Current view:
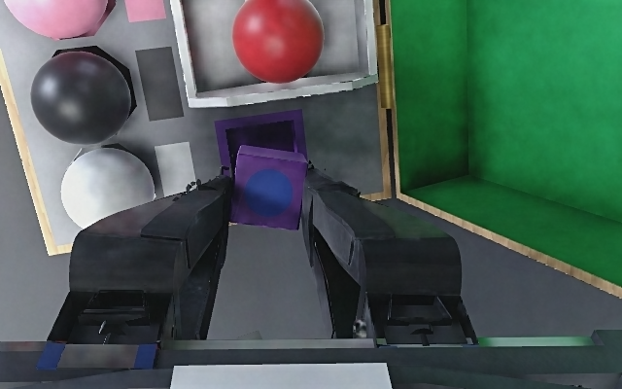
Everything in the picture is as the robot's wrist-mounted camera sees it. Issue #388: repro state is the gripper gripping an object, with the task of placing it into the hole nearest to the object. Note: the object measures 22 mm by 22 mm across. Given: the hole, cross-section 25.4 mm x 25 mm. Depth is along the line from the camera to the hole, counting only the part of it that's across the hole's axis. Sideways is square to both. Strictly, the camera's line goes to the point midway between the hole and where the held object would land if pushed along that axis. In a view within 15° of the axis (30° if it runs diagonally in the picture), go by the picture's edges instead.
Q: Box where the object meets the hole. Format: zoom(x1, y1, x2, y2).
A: zoom(170, 100, 330, 260)
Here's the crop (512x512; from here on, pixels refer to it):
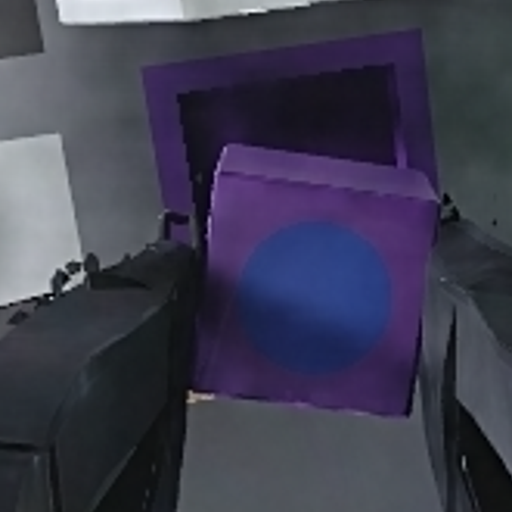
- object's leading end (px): (312, 256)
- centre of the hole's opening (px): (301, 185)
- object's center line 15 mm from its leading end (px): (314, 284)
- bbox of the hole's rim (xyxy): [176, 64, 418, 304]
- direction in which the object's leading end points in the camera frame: [-0.09, -0.21, 0.97]
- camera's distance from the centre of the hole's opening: 19.9 cm
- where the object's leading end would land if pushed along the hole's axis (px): (298, 225)
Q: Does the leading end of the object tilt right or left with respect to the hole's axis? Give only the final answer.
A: right
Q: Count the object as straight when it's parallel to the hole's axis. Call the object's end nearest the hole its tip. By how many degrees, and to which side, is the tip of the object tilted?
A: 4° to the right
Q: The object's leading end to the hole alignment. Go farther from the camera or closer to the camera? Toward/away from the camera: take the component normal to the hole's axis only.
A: closer
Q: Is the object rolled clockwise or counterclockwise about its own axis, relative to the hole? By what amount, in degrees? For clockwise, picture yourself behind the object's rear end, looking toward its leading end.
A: 15° clockwise
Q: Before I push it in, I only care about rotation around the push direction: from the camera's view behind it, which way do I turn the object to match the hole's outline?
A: Counterclockwise
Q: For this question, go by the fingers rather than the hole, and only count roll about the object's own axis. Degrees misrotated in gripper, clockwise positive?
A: +7°
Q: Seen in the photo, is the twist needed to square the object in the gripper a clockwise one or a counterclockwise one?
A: It's a counterclockwise twist.
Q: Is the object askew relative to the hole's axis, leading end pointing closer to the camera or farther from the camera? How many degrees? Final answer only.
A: 7° farther
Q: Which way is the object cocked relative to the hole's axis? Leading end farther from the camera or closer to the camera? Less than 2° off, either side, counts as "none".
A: farther
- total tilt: 8°
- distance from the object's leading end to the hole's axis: 4.7 mm
